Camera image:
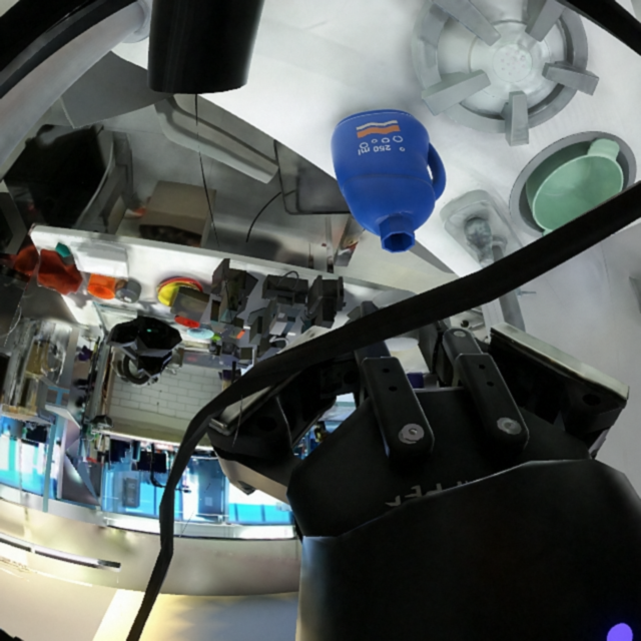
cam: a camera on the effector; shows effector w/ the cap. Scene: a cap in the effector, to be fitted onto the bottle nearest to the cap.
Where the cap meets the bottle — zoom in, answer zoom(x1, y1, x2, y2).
zoom(310, 230, 500, 420)
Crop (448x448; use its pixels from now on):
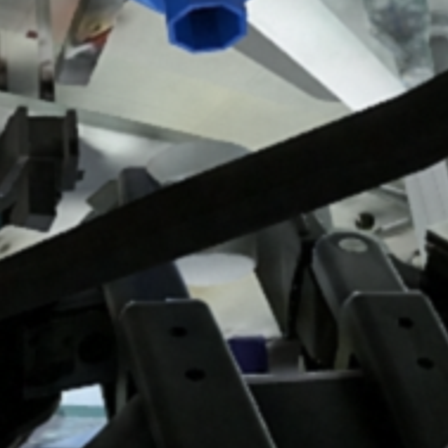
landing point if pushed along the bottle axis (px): (183, 40)
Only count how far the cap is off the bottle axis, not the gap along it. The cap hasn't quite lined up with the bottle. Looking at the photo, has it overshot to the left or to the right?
It has overshot to the left.
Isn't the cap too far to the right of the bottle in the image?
No
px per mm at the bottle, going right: 4.3
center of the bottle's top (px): (208, 28)
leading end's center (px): (202, 167)
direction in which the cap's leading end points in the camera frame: [0.02, -0.91, 0.42]
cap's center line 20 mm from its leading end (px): (210, 254)
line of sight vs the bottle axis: 52.4°
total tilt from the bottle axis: 1.9°
